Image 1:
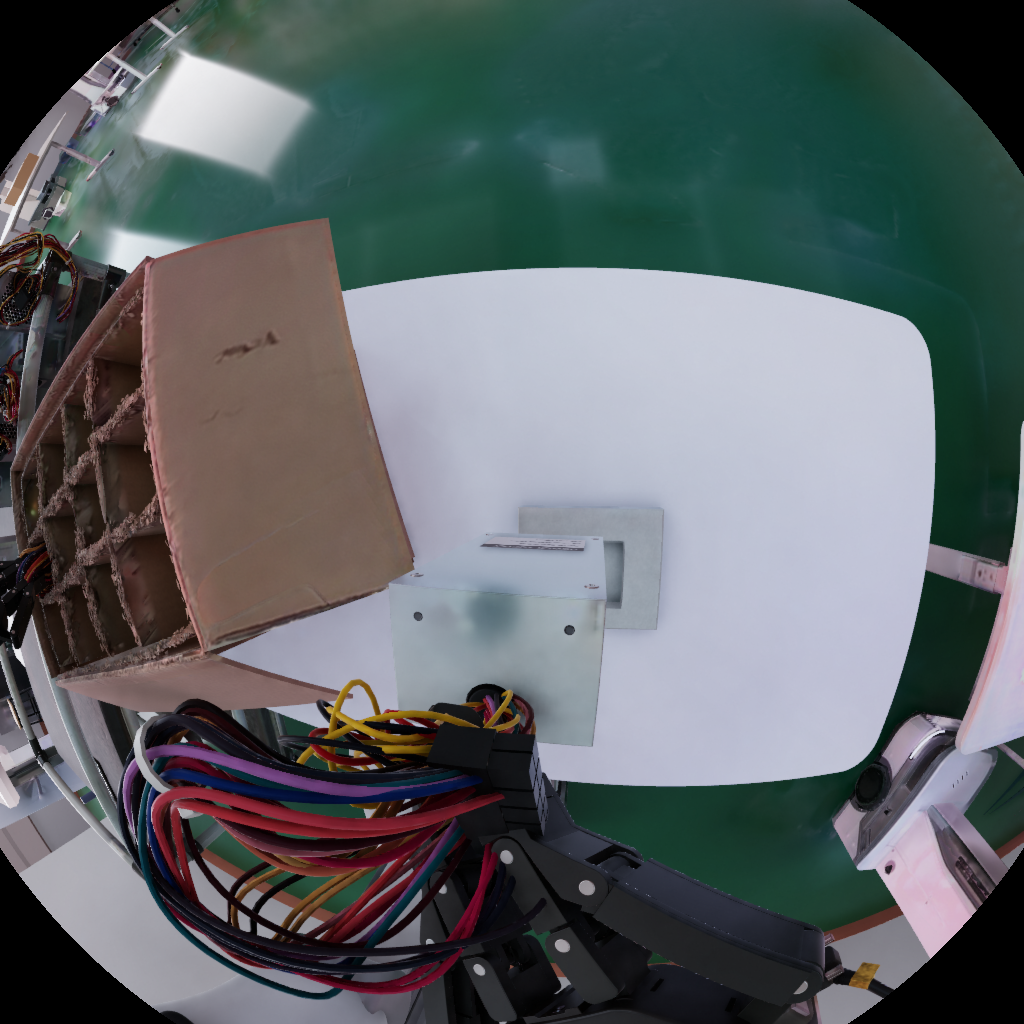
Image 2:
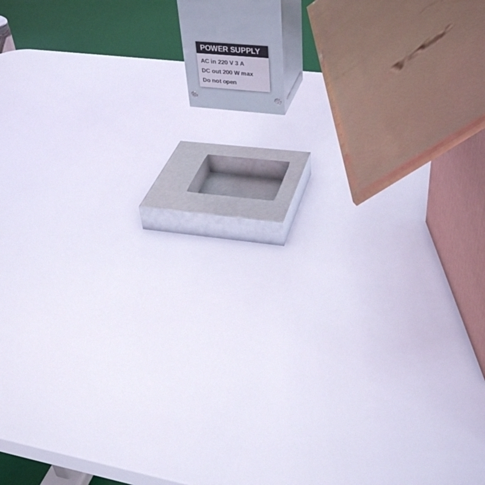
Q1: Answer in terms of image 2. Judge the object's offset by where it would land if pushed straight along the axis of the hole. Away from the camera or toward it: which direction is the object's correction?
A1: Away from the camera.
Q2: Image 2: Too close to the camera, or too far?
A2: Too close.
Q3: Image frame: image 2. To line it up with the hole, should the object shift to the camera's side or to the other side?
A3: the other side
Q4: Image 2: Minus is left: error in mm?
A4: 14.0 mm
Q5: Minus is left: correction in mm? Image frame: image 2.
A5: -14.0 mm
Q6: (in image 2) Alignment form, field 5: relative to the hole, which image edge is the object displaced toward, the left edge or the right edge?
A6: Right edge
